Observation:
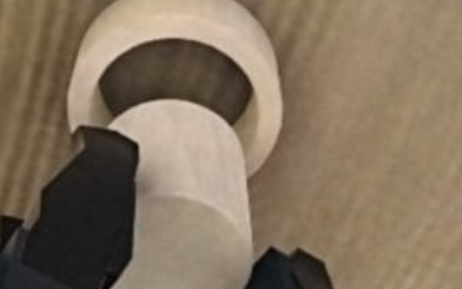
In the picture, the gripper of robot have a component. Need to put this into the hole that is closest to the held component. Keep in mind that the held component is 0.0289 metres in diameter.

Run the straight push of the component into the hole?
No. Move the component 9.2 mm toward the viewer. Then slide it straight in.
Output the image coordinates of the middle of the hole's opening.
(174, 117)
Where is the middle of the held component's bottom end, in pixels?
(169, 165)
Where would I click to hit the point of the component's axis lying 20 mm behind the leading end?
(167, 227)
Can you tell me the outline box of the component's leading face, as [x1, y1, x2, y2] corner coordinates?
[95, 99, 243, 223]
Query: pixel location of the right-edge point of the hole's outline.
(258, 122)
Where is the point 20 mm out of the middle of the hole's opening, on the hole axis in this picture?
(170, 177)
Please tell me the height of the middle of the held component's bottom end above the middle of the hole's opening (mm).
2.5
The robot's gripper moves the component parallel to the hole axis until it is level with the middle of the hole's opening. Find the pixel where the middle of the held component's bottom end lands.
(170, 158)
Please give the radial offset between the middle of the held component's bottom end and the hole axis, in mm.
9.2
